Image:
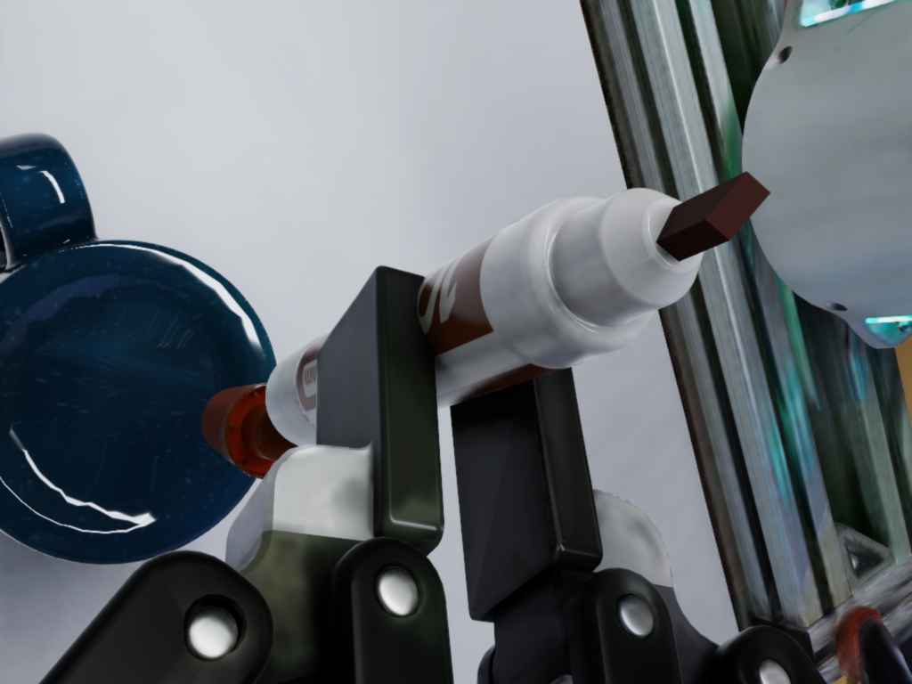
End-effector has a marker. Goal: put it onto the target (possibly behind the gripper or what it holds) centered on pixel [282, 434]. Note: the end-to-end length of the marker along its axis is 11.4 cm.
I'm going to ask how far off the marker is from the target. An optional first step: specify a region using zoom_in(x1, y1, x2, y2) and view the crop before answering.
zoom_in(210, 280, 430, 500)
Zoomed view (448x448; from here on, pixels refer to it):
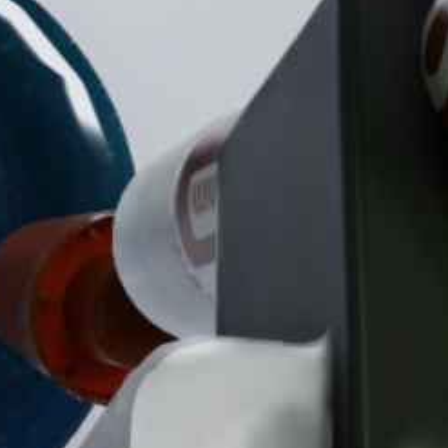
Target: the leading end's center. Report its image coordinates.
(209, 243)
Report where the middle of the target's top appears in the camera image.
(147, 314)
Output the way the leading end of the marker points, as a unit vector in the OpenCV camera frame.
[-0.45, 0.20, 0.87]
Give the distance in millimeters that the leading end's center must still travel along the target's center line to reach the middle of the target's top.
11 mm
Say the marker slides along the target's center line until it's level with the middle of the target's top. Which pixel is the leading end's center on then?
(163, 236)
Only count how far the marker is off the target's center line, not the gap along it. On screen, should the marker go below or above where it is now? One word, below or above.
below
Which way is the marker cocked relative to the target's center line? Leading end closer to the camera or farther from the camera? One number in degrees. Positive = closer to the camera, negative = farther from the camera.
-6
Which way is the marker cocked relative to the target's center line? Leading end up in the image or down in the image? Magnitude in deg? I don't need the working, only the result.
11 degrees down
